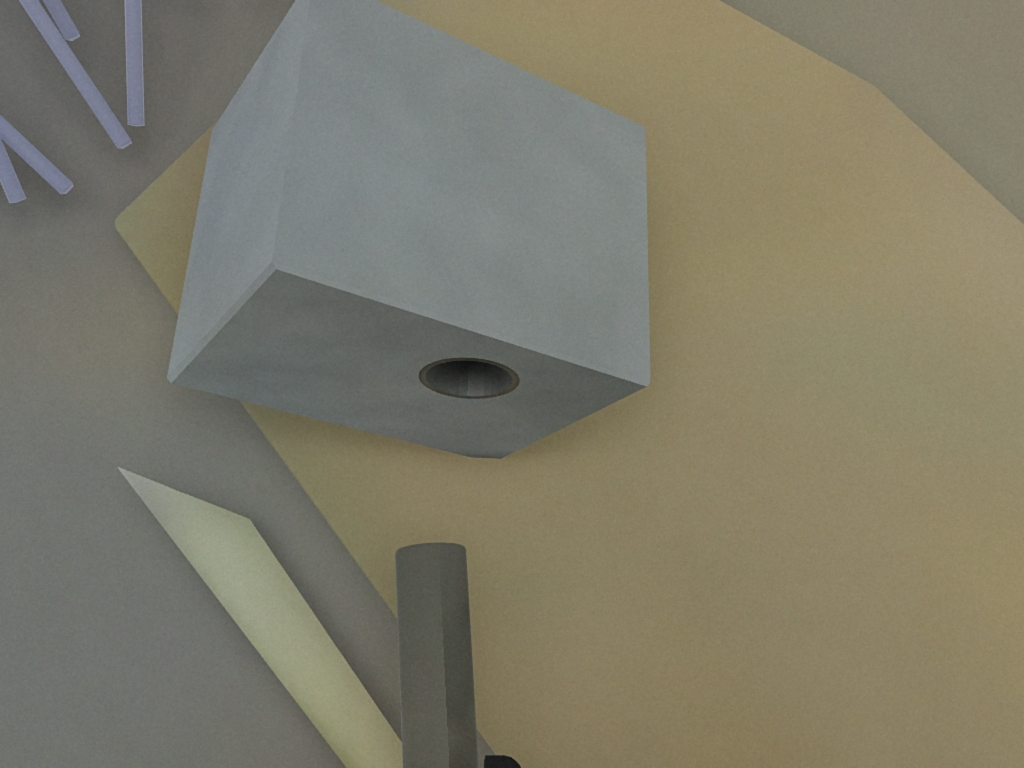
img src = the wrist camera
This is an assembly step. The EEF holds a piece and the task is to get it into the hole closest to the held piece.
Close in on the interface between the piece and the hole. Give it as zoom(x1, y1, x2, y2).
zoom(230, 138, 860, 768)
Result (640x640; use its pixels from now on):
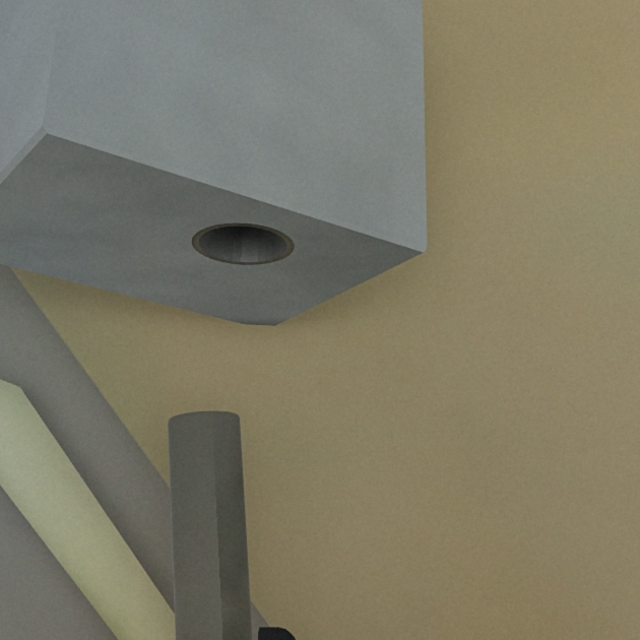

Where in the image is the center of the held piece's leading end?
[203, 416]

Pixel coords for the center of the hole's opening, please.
[242, 244]

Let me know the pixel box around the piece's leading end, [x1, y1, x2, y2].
[167, 410, 239, 423]

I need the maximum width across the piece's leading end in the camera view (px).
72 px

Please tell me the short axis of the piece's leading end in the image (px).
12 px

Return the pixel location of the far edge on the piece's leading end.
[203, 422]

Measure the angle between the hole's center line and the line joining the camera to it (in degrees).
66°

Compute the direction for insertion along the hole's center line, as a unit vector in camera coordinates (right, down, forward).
[0.03, -0.91, 0.40]

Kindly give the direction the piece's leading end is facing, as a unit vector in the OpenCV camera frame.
[-0.07, -0.95, 0.32]

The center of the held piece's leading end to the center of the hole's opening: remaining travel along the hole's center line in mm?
21 mm

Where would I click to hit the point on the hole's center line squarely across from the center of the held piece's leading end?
[233, 417]

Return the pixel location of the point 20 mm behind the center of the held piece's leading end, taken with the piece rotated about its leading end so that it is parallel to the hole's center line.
[190, 605]

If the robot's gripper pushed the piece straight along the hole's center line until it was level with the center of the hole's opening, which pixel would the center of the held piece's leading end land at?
[215, 244]

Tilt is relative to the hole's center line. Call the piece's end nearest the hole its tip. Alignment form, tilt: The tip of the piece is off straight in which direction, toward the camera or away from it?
The tip is off straight by 5° toward the camera.

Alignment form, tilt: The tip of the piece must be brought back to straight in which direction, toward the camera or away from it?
The tip must be brought back 5° away from the camera.

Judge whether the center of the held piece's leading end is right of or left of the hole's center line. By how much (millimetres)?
left, 3 mm

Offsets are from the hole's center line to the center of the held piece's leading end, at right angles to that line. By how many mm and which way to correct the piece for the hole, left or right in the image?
3 mm right

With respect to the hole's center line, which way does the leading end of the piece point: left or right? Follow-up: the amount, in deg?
left, 6°
